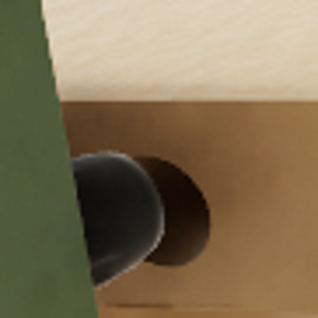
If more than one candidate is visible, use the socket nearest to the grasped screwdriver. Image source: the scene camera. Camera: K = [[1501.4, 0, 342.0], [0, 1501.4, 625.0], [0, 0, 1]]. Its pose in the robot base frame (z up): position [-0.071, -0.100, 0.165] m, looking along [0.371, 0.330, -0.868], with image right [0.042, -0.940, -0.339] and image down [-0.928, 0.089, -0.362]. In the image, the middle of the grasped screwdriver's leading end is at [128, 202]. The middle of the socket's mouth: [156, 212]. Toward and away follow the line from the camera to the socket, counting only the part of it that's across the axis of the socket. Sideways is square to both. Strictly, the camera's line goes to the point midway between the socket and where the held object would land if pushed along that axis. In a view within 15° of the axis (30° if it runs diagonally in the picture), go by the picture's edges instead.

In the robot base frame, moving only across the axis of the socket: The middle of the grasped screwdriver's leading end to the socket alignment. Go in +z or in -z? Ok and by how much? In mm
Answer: -z, 4 mm
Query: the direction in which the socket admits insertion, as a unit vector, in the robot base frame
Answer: [0.86, -0.15, -0.49]
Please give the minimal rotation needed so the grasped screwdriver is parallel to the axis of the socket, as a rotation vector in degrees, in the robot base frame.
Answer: [3, -10, 8]
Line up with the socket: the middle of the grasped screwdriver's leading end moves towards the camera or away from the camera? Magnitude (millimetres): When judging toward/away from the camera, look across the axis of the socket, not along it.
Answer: Away, 4 mm
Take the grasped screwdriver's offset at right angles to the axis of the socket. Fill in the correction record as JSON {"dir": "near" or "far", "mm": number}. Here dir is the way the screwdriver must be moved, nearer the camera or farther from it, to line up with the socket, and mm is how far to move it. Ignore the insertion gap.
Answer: {"dir": "far", "mm": 4}
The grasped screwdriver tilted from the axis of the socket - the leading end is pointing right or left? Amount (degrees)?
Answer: Right, 13 degrees
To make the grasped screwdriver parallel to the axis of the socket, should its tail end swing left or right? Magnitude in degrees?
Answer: Right, 13 degrees
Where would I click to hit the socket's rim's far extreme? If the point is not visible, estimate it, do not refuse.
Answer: [124, 245]
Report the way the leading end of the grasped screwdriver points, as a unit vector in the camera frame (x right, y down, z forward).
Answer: [0.51, -0.48, 0.71]
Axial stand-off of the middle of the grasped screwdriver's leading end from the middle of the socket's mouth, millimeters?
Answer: 7 mm
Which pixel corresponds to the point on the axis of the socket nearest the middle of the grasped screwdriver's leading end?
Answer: [121, 248]
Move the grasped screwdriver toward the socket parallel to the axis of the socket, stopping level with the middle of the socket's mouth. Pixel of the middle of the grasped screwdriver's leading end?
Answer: [164, 167]
